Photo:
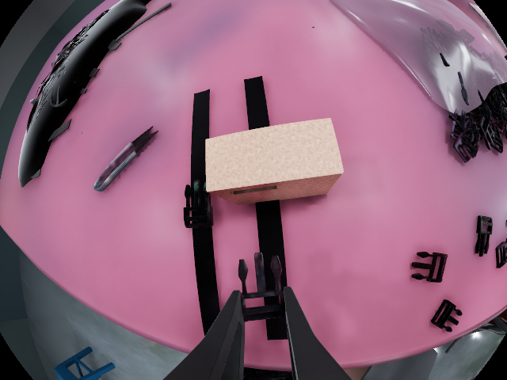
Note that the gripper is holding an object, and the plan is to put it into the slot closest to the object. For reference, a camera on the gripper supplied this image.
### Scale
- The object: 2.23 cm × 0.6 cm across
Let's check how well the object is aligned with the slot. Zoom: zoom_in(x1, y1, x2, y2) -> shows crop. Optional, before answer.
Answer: zoom_in(140, 170, 350, 380)
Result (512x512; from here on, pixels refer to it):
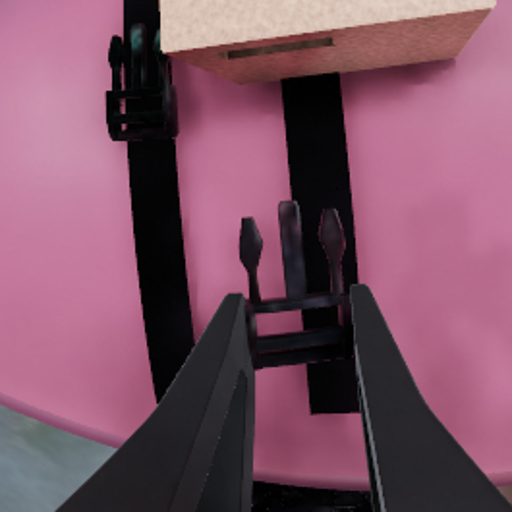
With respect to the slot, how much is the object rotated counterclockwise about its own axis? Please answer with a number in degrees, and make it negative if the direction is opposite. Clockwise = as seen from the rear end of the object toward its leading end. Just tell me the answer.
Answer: -17
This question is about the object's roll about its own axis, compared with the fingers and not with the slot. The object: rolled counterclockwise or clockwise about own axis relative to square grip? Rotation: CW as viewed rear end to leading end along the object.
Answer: clockwise
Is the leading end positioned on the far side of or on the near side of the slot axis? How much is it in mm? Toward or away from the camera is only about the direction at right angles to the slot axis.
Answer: 0 mm
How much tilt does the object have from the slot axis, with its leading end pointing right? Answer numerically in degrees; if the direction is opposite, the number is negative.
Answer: 0
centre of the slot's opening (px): (275, 49)
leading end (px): (287, 200)
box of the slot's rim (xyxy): [213, 37, 336, 59]
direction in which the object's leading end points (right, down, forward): [-0.09, -0.97, 0.23]
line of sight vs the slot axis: 78 degrees
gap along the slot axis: 31 mm
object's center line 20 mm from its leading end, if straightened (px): (295, 295)
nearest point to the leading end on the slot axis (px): (288, 200)
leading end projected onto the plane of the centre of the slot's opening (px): (274, 49)
